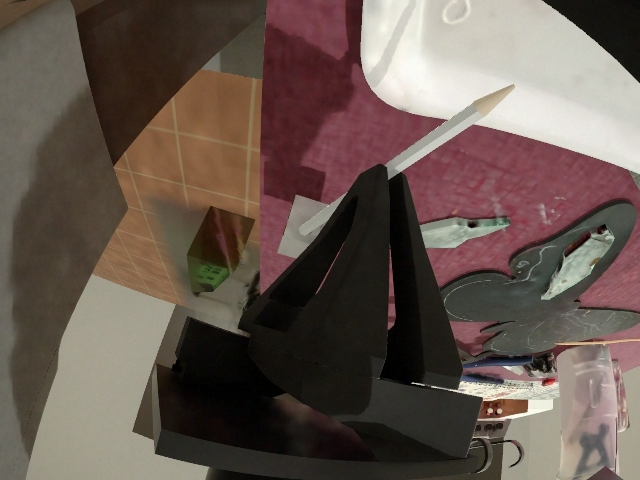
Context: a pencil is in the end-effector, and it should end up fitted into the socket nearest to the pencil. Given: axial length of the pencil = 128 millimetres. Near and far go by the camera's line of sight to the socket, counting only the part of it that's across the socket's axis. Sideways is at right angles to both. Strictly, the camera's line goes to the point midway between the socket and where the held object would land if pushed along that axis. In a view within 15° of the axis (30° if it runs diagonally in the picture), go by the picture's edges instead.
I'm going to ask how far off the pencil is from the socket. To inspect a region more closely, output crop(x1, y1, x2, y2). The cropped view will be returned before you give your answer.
crop(240, 190, 340, 290)
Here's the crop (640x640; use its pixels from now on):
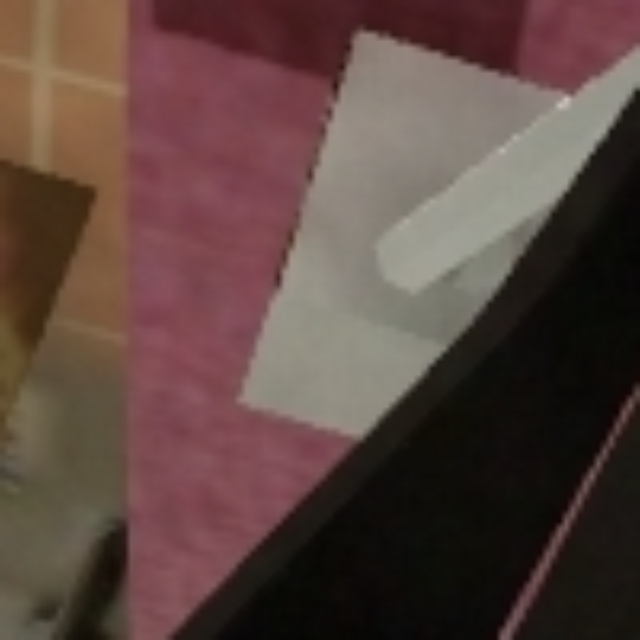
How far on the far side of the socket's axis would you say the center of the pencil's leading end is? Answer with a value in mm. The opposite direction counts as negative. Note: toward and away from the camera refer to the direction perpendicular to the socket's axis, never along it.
-7.5
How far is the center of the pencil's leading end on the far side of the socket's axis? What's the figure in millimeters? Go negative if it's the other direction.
-7.5
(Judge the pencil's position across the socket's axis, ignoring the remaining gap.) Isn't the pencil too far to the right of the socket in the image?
No
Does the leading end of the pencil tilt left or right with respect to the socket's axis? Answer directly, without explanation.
left
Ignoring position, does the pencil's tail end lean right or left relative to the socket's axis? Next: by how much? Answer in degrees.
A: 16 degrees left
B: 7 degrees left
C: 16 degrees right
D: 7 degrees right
C
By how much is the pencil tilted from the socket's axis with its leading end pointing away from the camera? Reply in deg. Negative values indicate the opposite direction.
-9
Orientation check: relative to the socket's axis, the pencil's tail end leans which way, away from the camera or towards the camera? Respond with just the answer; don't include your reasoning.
away
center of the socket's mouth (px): (461, 238)
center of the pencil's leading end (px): (406, 258)
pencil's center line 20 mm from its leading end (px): (527, 172)
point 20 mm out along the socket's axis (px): (508, 149)
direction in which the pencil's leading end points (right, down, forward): [-0.51, 0.31, 0.80]
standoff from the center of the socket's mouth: 7.7 mm
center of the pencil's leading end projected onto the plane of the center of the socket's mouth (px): (391, 289)
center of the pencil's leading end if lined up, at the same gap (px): (478, 206)
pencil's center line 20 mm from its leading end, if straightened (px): (450, 166)
